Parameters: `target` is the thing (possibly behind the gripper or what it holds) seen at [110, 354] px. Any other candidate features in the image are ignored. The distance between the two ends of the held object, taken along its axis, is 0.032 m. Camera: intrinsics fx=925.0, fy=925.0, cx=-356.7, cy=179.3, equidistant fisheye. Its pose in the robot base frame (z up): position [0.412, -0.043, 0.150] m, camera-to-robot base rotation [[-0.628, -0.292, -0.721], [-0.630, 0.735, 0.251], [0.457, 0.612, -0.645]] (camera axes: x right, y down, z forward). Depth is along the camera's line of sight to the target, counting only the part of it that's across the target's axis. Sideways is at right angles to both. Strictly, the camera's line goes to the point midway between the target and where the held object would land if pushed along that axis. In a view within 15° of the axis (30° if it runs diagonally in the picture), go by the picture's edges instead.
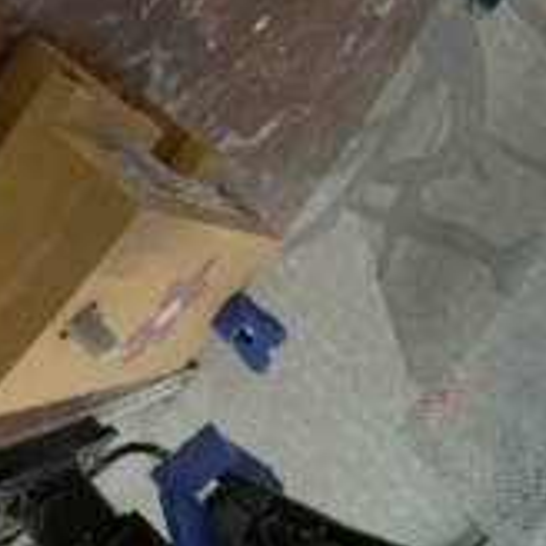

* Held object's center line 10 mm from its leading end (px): (200, 476)
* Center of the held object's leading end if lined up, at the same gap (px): (188, 438)

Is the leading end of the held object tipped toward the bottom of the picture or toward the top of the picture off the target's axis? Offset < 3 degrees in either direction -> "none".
Up

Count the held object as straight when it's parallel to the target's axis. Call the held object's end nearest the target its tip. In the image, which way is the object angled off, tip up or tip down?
Tip up
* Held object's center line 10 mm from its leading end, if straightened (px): (203, 474)
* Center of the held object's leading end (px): (178, 447)

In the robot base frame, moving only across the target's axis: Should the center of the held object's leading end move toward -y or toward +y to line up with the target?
-y
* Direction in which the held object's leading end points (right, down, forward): [-0.46, -0.71, 0.53]

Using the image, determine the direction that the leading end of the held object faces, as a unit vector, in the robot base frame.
[0.11, -0.09, -0.99]
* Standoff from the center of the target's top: 32 mm

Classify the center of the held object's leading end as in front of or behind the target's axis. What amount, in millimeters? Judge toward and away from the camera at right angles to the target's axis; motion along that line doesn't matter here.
Hard to tell from this view: somewhere between 13 mm in front and 4 mm behind. I'd look again from closer, or from another side.

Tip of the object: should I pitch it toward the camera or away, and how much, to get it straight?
Away, 7°

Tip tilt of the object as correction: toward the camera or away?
As correction, the tip should be tilted 7° away from the camera.
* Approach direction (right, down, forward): [-0.46, -0.61, 0.65]

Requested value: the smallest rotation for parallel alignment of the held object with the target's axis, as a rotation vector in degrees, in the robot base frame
[5, 7, 0]

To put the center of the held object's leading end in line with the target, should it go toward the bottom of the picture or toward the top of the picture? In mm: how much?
3 mm up
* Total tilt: 9 degrees
